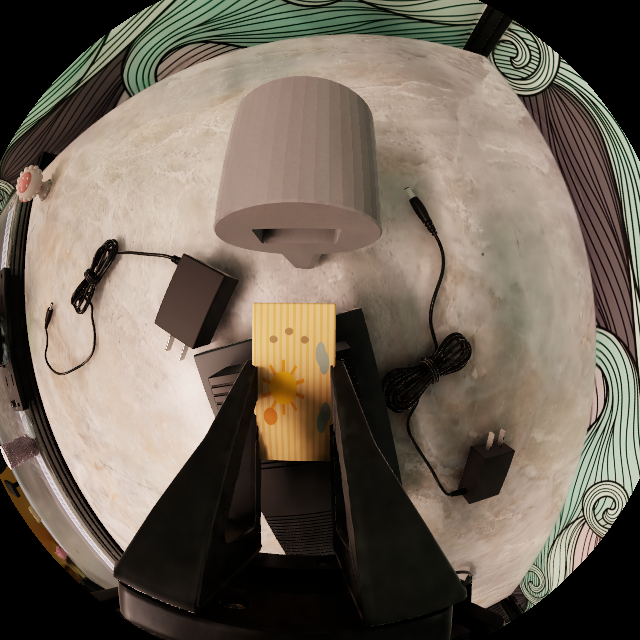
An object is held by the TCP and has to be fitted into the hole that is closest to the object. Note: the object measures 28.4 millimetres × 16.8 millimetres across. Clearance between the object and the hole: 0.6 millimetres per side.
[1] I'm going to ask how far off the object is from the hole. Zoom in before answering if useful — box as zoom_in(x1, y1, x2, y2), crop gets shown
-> zoom_in(190, 160, 510, 480)
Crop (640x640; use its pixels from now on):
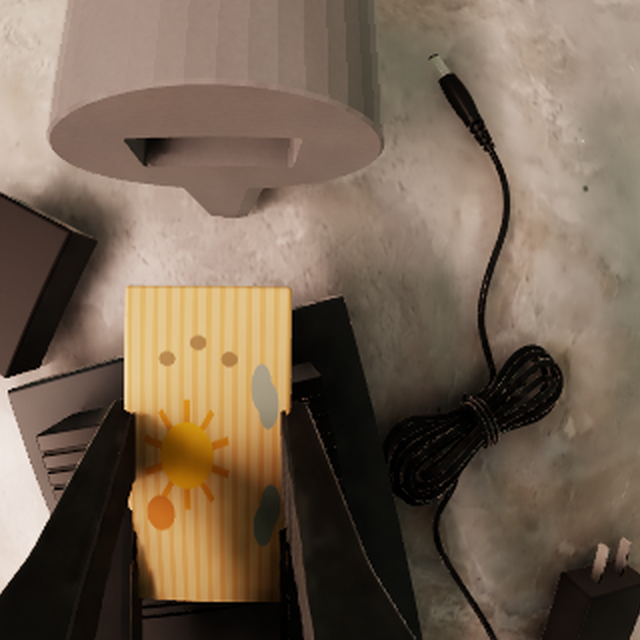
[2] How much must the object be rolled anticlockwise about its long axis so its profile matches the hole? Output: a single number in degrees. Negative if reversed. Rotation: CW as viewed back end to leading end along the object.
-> 1
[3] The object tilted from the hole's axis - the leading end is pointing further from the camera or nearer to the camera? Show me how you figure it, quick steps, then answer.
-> If it were straight, the object would be seen about 89° from end-on
It's seen about 85° from end-on
Its back end leans 89 - 85 = 4° nearer to the camera, so its leading end points further from the camera
Answer: Further
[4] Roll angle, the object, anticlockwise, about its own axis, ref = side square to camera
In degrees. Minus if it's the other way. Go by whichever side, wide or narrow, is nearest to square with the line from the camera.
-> 4
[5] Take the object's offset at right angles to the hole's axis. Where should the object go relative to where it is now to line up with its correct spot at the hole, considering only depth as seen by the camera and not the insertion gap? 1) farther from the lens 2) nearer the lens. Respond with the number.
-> 2
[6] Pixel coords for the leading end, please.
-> (210, 289)
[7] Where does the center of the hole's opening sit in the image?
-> (214, 152)
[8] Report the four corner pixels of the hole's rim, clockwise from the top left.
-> (122, 138), (302, 138), (293, 167), (144, 167)
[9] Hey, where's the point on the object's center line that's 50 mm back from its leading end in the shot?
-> (211, 546)
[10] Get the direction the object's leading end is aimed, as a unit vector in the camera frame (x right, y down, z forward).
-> [0.01, -1.00, 0.02]
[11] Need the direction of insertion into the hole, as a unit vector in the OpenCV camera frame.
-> [0.02, -1.00, -0.04]
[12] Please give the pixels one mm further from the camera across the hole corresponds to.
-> 1.6
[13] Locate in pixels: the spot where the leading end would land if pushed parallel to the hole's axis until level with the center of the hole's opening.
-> (214, 160)
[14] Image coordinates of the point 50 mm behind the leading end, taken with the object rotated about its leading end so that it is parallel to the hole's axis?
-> (211, 540)
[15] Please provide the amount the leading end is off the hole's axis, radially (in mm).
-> 4.6 mm
